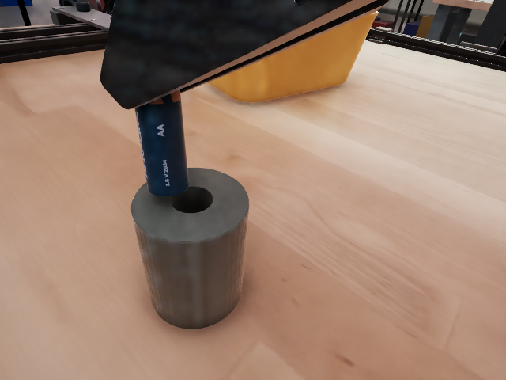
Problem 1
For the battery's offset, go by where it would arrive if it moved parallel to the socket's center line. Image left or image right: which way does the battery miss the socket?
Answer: Image left

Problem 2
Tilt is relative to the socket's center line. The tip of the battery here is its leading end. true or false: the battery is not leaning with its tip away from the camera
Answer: true

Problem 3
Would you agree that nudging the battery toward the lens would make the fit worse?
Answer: No

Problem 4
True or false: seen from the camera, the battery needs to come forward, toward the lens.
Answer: True

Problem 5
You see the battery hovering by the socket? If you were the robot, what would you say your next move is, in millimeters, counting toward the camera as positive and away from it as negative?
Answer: +3.0 mm
